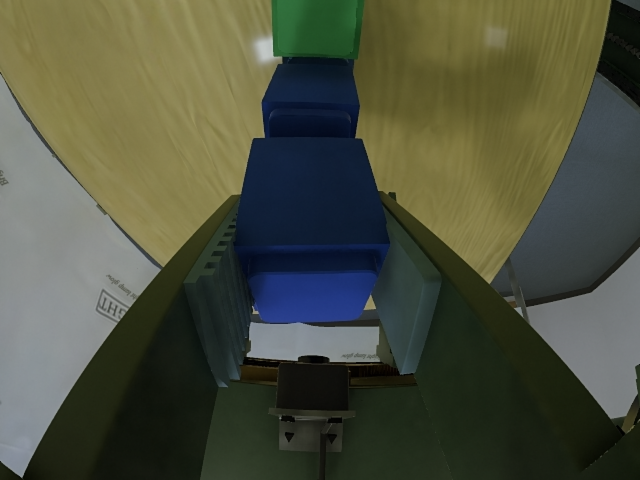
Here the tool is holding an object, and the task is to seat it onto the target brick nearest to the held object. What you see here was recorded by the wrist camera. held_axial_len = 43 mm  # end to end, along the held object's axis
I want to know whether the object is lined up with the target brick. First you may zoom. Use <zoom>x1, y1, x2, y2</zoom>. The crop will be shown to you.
<zoom>150, 20, 470, 340</zoom>
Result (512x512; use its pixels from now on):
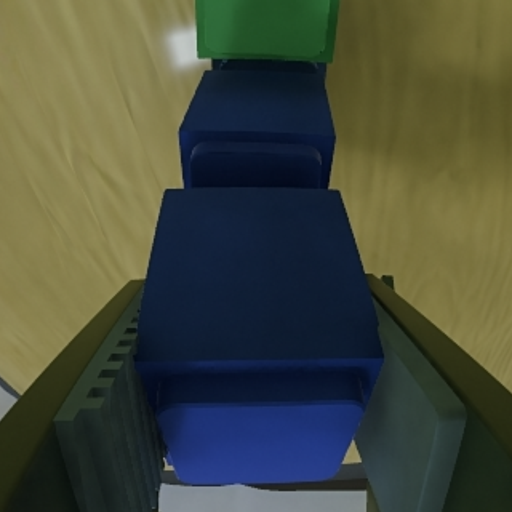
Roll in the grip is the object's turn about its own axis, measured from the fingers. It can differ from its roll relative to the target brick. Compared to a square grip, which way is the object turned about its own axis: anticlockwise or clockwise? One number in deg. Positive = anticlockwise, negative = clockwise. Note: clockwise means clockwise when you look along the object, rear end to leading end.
-1
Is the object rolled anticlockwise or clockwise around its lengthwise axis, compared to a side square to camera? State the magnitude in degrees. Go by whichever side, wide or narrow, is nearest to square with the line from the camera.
Clockwise, 3°
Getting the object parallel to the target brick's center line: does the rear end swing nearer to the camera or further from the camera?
Further
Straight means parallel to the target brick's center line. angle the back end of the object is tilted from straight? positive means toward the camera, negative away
+2°
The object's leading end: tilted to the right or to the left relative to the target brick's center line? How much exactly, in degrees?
Left, 4°
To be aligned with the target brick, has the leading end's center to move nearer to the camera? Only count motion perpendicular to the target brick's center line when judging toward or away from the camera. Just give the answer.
Yes
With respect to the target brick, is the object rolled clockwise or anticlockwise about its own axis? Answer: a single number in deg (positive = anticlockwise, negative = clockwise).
-1
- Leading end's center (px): (250, 253)
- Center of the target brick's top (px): (254, 207)
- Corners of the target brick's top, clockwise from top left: (186, 151), (324, 156), (310, 256), (195, 251)
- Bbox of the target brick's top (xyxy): [186, 151, 324, 256]
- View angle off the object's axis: 40°
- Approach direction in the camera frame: [0.02, -0.81, 0.58]
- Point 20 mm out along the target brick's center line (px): (248, 271)
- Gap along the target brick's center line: 10.6 mm
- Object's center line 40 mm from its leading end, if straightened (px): (237, 435)
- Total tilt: 5°
